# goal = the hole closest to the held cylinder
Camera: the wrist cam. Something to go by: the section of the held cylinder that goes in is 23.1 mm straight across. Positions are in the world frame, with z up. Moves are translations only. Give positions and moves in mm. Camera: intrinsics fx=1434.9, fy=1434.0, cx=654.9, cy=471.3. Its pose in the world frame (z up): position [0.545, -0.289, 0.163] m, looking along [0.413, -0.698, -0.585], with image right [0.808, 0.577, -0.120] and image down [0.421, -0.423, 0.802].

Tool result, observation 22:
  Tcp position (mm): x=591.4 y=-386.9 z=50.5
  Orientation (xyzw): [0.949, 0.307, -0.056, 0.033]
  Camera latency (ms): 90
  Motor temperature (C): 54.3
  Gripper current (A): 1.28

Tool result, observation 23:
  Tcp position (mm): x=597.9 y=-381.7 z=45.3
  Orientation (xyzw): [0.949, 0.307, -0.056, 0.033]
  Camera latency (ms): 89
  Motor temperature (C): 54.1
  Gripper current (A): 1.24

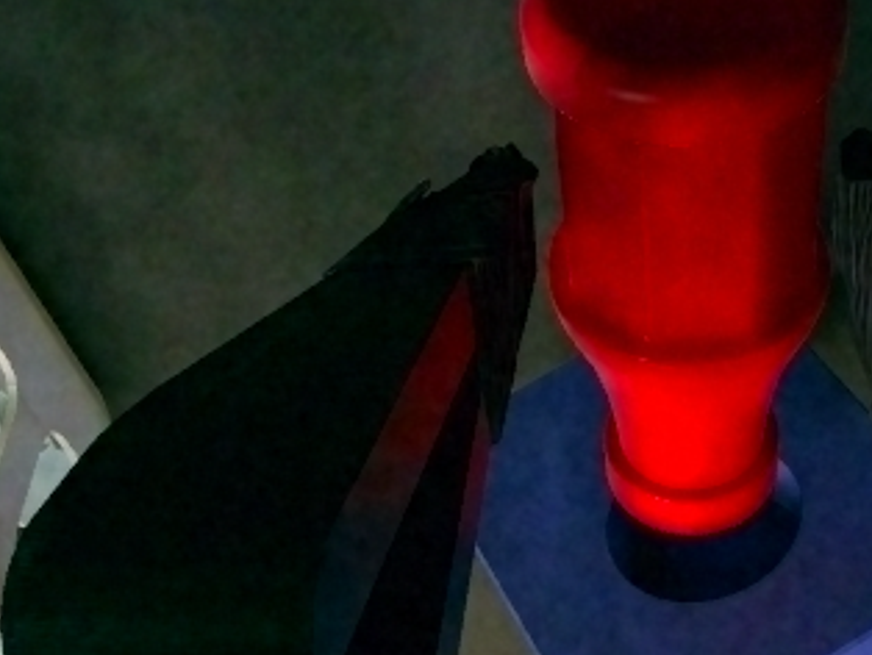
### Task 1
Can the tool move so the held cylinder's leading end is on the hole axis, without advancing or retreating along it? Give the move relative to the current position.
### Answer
x=-0.1 y=-0.2 z=1.6
